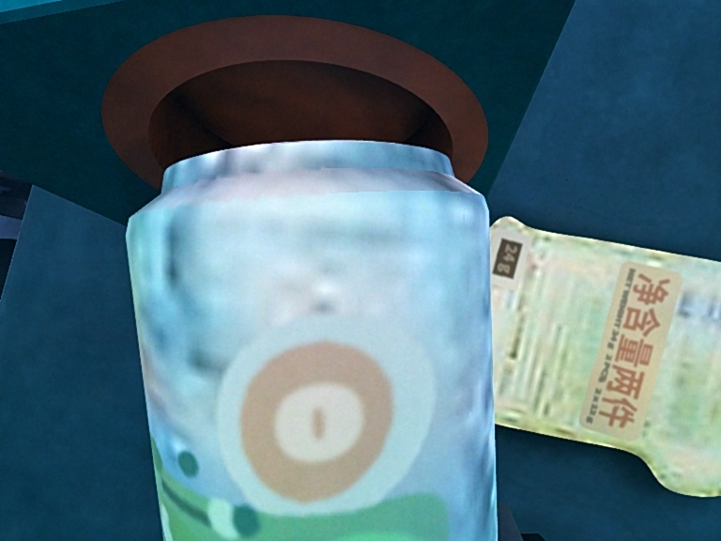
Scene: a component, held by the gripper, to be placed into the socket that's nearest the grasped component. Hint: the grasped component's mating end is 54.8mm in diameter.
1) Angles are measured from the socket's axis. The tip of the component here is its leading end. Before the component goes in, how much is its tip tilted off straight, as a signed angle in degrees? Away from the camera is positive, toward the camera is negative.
-19°
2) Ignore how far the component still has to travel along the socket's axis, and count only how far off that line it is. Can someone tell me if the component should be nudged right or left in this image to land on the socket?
It should be nudged left.
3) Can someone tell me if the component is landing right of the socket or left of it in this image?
It's landing right of it.
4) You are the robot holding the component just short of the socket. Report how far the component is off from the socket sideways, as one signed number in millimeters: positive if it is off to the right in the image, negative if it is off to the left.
+0.9 mm
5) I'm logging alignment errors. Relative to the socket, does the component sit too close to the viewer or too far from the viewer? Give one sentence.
It sits too close to the viewer.
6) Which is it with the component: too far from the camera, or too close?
Too close to the camera, 16.4 mm.
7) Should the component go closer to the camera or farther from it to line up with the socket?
Farther
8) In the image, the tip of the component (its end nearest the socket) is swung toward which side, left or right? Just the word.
left
